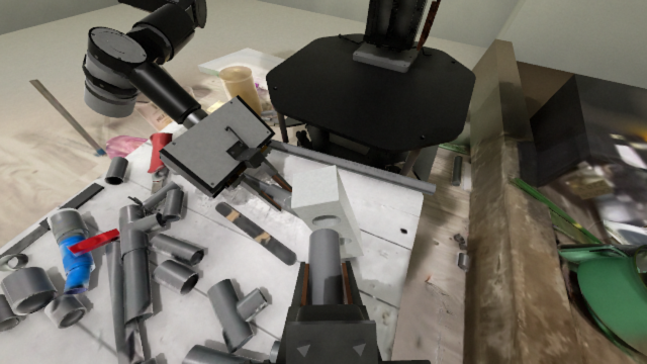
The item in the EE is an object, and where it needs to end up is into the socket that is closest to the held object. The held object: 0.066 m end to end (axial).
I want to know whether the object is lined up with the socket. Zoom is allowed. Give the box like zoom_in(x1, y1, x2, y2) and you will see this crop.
zoom_in(260, 194, 430, 364)
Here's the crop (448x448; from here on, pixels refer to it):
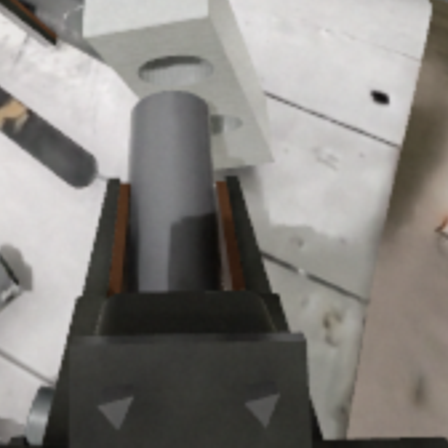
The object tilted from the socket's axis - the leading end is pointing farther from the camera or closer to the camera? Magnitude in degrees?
farther, 15°
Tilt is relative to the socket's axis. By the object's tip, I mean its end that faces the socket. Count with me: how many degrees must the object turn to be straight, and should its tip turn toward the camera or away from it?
15 degrees, toward the camera.
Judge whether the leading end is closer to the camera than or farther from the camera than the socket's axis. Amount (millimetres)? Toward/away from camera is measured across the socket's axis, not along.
Unclear from this view: probably between 8.0 mm closer and 3.0 mm farther. I'd look again from closer, or from another side.
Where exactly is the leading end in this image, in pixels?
(170, 113)
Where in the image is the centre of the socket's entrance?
(175, 71)
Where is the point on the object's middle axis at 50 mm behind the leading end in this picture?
(174, 261)
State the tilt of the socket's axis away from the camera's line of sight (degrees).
65°
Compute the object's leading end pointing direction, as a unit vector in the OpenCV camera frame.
[-0.02, -0.63, 0.78]
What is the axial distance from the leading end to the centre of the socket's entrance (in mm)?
17.6 mm
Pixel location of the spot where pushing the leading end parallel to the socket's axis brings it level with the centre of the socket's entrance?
(168, 68)
